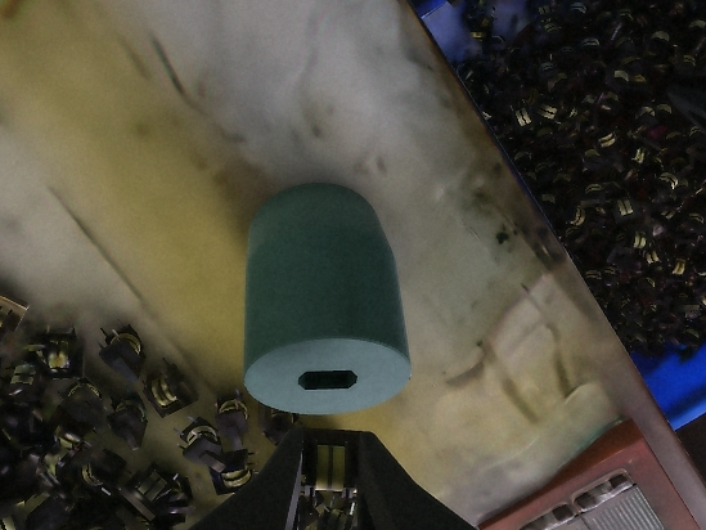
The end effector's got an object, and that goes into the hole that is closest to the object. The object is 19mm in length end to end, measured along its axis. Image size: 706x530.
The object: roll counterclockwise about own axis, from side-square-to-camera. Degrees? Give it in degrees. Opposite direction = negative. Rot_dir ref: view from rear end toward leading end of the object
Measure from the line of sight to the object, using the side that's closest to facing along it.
-2
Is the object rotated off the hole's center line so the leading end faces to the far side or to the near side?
Near side
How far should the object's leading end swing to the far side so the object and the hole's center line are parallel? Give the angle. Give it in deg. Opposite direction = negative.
4
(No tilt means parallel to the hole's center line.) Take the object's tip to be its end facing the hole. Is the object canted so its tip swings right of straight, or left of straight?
Right
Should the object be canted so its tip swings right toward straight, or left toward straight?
Left
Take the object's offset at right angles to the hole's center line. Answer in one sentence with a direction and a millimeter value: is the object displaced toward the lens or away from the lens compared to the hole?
It is displaced 5.4 mm toward the lens.
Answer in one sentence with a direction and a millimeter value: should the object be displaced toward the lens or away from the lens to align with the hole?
It should be displaced 5.4 mm away from the lens.
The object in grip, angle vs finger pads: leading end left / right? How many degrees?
0°
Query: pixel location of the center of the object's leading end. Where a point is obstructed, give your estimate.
x=331, y=431
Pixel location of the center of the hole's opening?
x=327, y=380
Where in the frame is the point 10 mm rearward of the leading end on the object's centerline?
x=329, y=472
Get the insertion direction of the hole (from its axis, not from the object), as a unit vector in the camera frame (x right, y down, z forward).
[-0.04, -0.78, 0.62]
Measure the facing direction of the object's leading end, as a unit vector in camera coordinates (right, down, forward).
[0.05, -0.83, 0.56]
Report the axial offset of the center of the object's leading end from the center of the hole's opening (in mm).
16.5 mm
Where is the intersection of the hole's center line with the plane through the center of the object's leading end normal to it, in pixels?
x=331, y=439
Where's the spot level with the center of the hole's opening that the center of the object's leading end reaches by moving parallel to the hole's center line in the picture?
x=327, y=370
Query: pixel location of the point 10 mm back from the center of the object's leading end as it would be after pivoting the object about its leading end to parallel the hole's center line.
x=333, y=471
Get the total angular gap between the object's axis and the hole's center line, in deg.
7°
